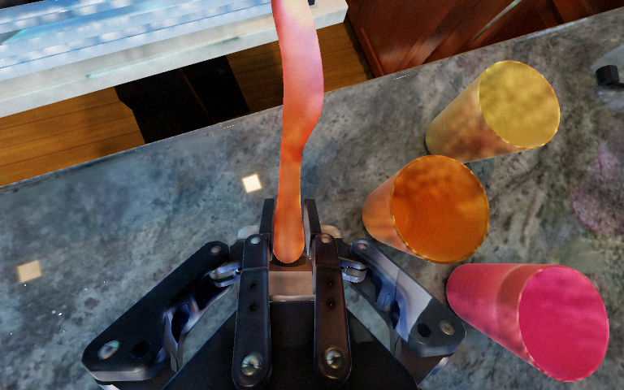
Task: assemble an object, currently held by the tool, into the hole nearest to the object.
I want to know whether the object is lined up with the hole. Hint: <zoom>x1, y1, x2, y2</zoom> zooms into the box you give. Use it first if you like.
<zoom>190, 130, 360, 300</zoom>
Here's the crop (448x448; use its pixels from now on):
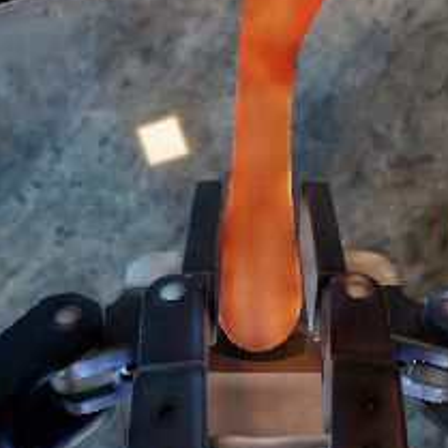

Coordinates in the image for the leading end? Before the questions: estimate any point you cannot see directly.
(256, 343)

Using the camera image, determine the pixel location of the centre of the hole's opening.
(259, 346)

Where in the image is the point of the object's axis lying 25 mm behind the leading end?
(260, 276)

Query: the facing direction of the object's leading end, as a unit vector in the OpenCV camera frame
[-0.09, 0.88, 0.46]

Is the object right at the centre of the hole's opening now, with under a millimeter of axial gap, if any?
Yes

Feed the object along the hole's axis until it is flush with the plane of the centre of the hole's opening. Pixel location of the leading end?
(256, 346)

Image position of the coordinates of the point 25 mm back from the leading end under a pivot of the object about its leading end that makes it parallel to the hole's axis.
(261, 272)

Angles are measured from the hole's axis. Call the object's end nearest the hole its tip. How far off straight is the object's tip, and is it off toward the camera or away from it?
5°, away from the camera
